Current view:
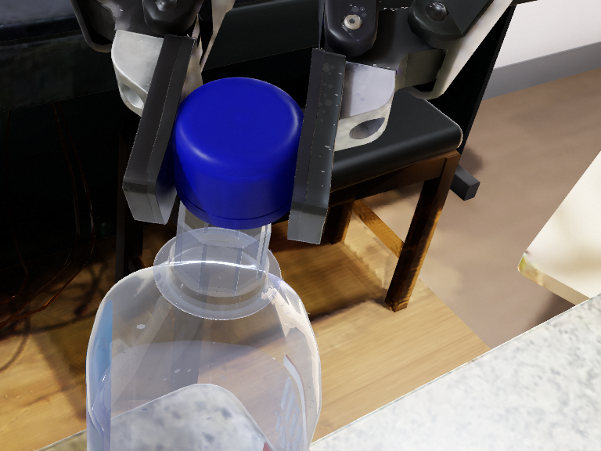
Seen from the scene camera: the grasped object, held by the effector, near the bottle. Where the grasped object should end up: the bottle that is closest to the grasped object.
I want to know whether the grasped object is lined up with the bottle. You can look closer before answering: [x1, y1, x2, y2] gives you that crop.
[120, 40, 390, 310]
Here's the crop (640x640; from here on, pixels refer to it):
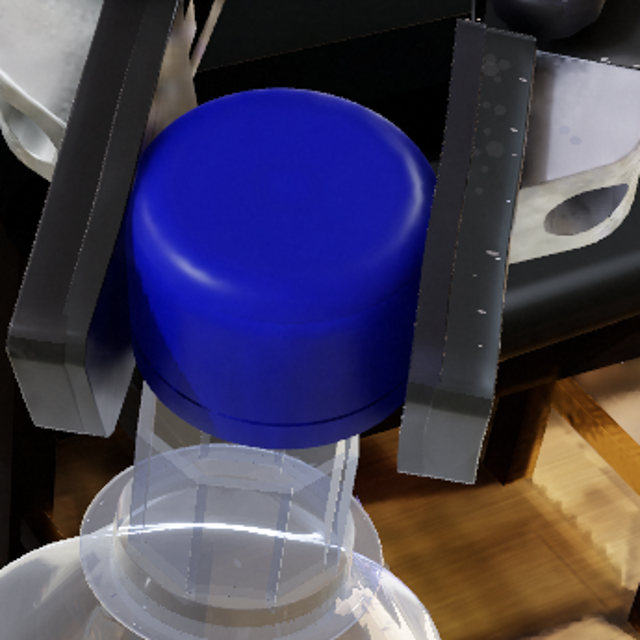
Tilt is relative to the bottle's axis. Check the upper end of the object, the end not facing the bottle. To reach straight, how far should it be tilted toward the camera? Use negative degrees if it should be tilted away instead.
-13°
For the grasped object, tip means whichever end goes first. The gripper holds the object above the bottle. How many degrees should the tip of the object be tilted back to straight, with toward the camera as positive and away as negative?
+13°
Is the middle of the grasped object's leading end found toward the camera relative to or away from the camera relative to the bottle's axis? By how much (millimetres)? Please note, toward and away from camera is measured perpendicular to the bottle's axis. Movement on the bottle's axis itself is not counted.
Toward, 0.5 mm
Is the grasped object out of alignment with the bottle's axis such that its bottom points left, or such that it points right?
Right
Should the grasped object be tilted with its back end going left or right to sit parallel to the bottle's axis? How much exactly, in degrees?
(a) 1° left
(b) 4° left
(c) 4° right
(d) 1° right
c
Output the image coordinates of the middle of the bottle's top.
(250, 414)
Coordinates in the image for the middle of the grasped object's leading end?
(281, 330)
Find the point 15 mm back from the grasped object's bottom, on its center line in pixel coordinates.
(285, 227)
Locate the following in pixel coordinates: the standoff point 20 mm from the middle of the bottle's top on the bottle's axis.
(272, 255)
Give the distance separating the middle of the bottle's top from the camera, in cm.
19.7 cm
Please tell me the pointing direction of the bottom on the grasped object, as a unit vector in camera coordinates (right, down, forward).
[-0.09, 0.59, 0.81]
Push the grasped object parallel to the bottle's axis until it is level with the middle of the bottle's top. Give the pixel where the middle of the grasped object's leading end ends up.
(268, 420)
